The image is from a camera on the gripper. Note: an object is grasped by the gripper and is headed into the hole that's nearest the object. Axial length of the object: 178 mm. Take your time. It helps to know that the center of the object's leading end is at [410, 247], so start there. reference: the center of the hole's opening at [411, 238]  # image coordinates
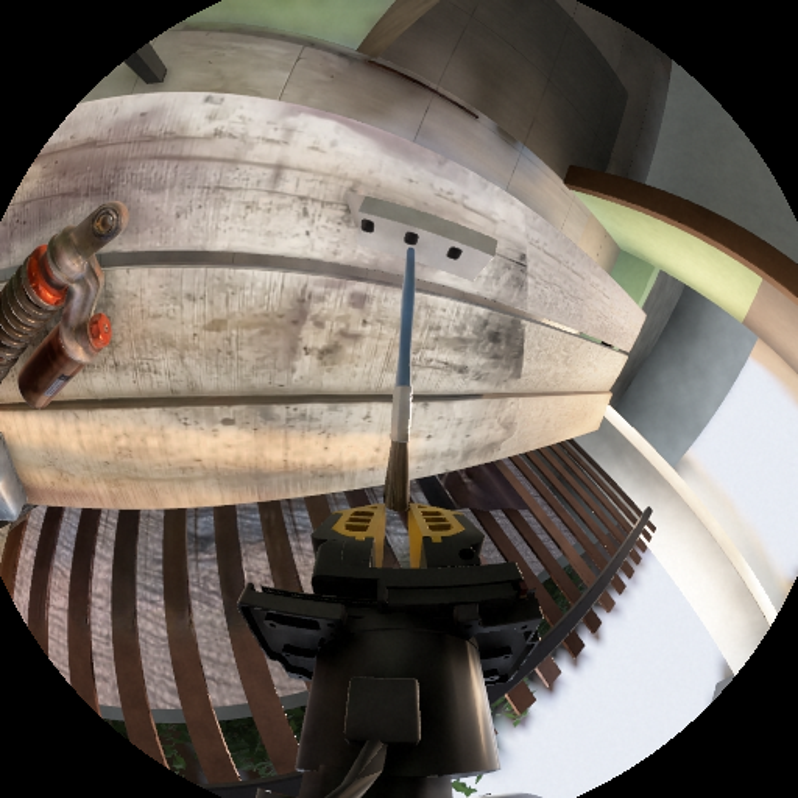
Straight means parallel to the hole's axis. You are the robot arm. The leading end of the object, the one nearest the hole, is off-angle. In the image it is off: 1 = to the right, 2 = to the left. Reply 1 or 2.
2
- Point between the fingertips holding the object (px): [397, 513]
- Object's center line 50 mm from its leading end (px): [407, 309]
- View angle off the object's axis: 56 degrees
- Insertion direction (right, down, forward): [0.27, -0.96, 0.10]
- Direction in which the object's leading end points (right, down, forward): [0.06, -0.99, 0.10]
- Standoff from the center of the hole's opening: 8 mm
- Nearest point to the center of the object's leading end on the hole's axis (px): [408, 247]
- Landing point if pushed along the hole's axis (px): [413, 239]
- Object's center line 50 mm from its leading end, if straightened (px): [391, 306]
